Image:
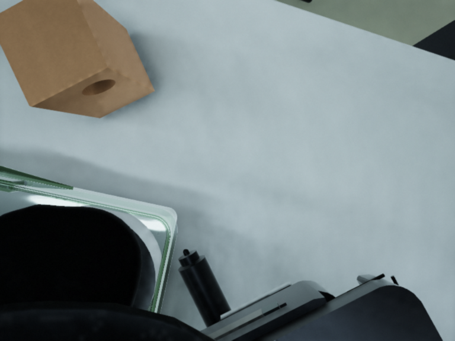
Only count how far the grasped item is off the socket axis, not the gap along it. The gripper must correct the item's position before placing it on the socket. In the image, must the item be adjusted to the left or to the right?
To the left

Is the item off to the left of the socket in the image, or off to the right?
It's off to the right.

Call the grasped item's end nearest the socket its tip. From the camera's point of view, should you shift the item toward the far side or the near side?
The near side

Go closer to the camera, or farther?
Closer.

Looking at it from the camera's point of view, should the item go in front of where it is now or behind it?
front
